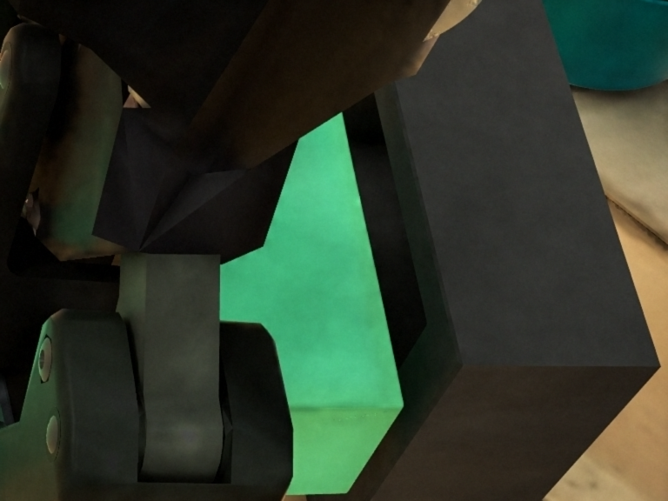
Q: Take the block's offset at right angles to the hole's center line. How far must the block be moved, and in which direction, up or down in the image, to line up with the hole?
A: 14.3 mm up
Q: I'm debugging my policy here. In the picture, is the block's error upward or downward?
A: Downward
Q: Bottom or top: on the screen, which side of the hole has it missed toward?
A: bottom
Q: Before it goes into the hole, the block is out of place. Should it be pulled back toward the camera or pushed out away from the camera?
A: Pushed out
